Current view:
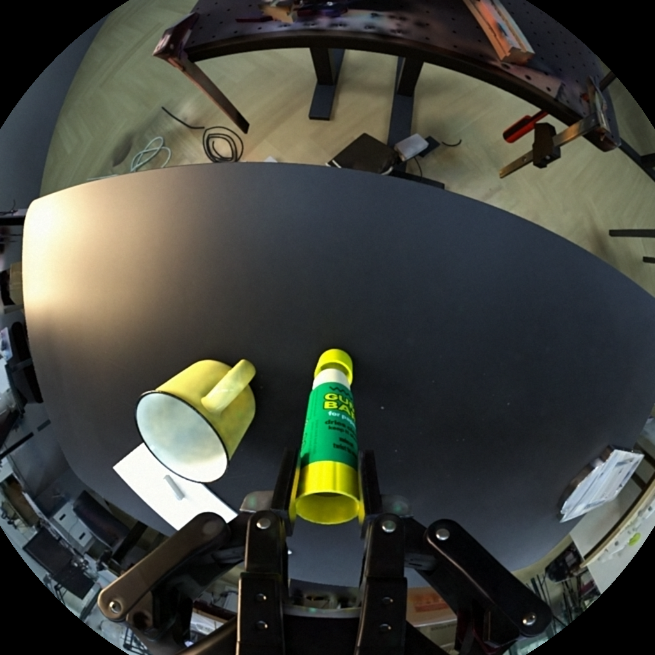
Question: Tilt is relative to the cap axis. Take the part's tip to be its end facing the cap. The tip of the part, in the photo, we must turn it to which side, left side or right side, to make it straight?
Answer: right
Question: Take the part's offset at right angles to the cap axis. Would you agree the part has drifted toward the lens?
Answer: Yes
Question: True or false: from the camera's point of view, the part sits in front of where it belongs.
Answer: True
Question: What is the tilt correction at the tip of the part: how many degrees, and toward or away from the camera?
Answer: 4° away from the camera
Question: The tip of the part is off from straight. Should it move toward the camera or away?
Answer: away
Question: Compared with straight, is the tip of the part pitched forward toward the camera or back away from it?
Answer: The tip is pitched forward toward the camera.
